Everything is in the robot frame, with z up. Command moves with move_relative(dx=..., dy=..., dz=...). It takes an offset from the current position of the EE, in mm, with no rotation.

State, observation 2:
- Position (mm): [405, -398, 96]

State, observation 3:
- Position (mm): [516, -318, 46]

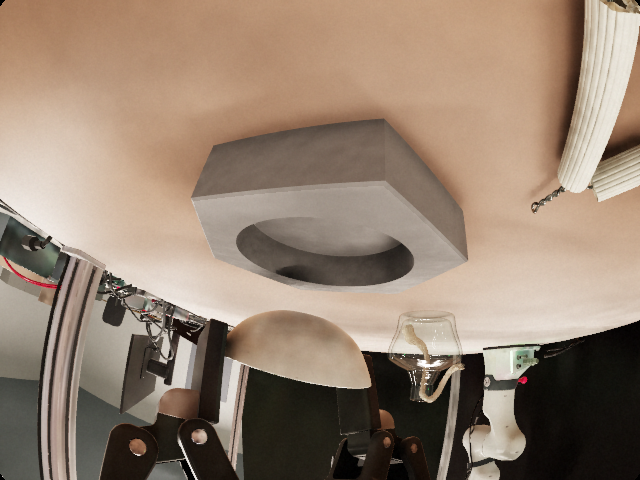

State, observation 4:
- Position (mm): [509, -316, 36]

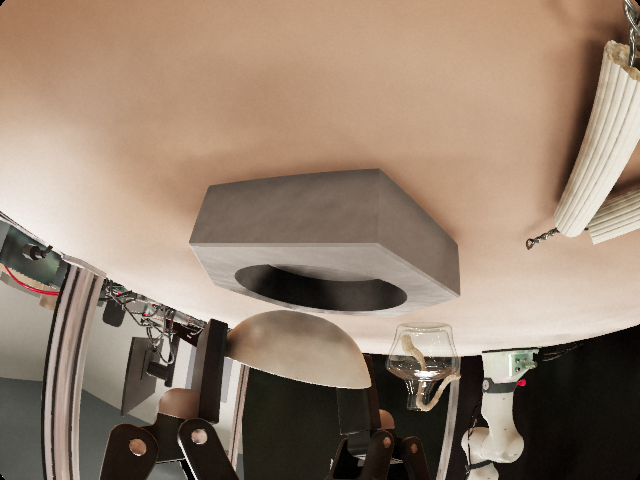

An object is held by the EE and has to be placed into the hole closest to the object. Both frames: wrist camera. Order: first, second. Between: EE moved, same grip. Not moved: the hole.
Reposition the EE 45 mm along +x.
move_relative(dx=45, dy=0, dz=0)
